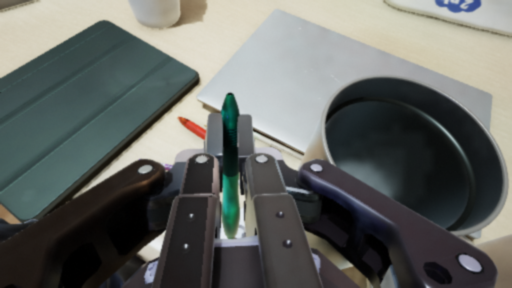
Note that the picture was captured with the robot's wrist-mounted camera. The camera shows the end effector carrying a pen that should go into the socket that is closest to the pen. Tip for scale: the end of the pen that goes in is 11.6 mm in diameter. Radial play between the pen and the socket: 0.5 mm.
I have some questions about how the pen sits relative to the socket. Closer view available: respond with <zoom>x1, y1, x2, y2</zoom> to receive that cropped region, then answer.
<zoom>170, 188, 270, 288</zoom>
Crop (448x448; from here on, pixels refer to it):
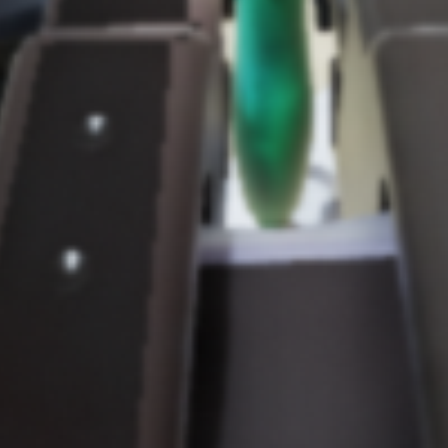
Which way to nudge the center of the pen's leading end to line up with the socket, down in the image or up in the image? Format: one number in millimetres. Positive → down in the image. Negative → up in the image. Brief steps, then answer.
Bottom at (273,217), socket at (307,194)
Gap along the axis ≈ 20.1 mm
Pushed straight in, it lands at (273,239)
Its miss has a component of 46.5 px down in the image
Scale that way ≈ 5.08 px/mm
Offset = 46.5 / 5.08 = 9.2 mm
Answer: -9.2
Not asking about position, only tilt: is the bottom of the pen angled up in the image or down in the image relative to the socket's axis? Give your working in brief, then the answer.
Bottom at (273,217)
50 mm back along its center line: (272,72)
If it were straight, that would be at (274,144)
The difference has a component of 74.9 px up in the image
At about 6.37 px/mm, that's 74.9 / 6.37 = 11.8 mm
Its top leans asin(11.8 / 50) = 14° that way, so its bottom points down in the image
Answer: down
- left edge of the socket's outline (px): (277,193)
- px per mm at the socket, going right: 4.9
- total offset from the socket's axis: 11.4 mm
